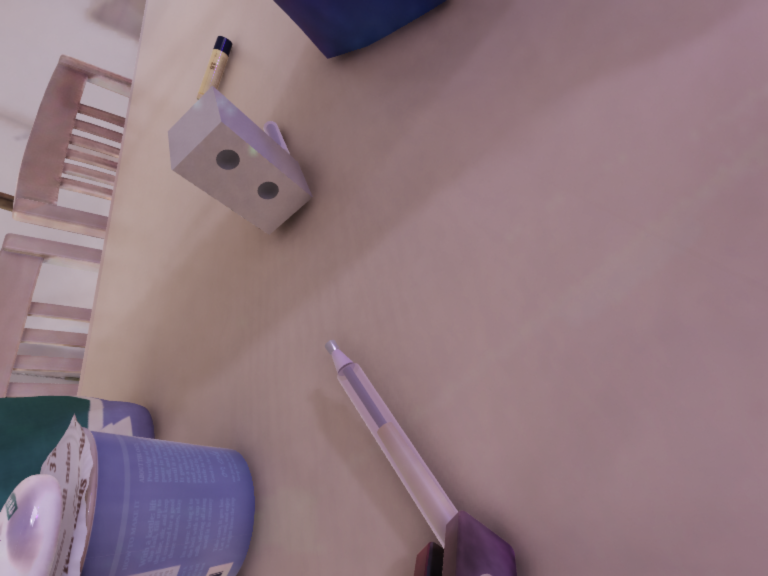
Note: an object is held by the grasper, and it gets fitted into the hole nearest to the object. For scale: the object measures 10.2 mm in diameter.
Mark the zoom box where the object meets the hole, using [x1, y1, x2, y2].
[220, 100, 530, 410]
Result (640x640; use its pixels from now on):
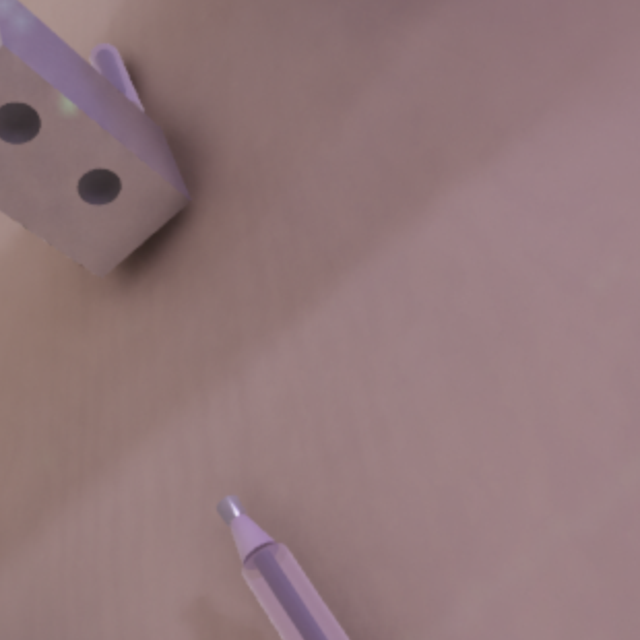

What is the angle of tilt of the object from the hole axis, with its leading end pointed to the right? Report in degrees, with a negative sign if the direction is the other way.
-12
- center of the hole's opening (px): [99, 187]
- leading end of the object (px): [227, 503]
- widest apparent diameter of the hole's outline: 44 px
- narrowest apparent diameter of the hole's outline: 36 px
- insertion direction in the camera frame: [-0.34, -0.70, 0.63]
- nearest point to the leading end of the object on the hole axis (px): [204, 511]
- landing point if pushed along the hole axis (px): [116, 182]
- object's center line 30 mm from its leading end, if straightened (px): [270, 628]
